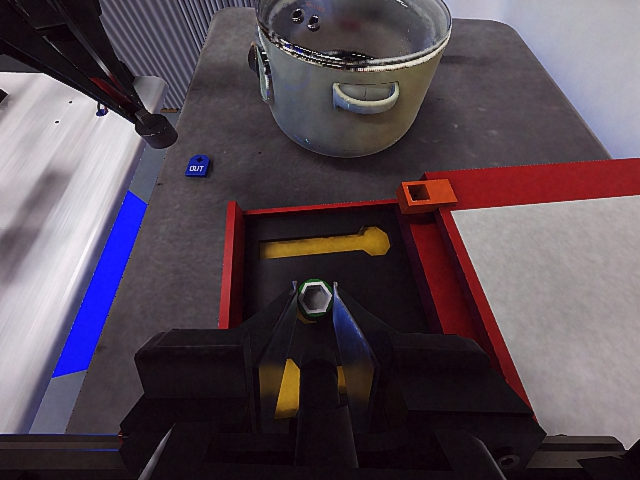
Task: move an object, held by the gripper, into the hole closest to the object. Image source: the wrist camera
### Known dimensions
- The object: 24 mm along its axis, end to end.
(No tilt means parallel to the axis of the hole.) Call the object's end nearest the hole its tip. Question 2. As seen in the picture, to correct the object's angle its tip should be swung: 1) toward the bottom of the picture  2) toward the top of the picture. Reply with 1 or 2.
2

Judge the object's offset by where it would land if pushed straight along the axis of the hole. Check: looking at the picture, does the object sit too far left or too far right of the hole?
Too far right

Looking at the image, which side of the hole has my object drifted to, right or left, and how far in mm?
Right, 3.0 mm
